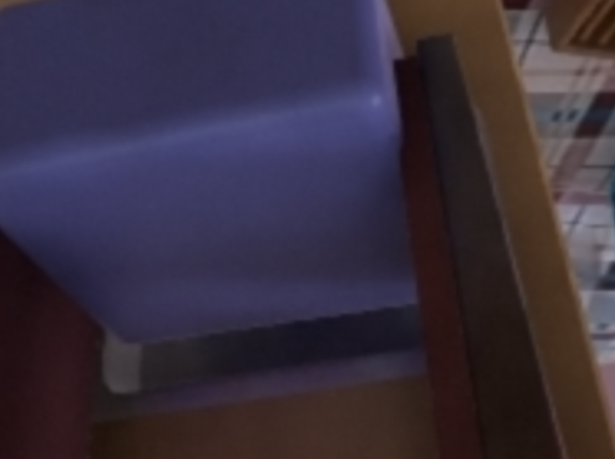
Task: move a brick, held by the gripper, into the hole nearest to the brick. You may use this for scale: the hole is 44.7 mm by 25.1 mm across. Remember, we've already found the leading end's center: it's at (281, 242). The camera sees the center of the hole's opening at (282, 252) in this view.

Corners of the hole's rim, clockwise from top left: (114, 184), (447, 122), (489, 337), (101, 396)
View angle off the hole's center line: 24°
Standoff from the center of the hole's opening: 2.3 mm
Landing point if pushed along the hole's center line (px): (286, 249)
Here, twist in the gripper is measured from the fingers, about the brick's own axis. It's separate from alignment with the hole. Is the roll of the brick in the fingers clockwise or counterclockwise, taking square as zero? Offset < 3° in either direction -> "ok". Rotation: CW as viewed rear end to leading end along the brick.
ok
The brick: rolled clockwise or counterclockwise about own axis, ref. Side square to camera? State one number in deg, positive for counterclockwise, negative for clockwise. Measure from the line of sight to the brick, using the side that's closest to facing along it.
-29
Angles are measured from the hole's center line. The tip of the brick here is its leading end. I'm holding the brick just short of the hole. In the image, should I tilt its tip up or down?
Up
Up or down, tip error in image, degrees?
Down 6°
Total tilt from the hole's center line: 6°
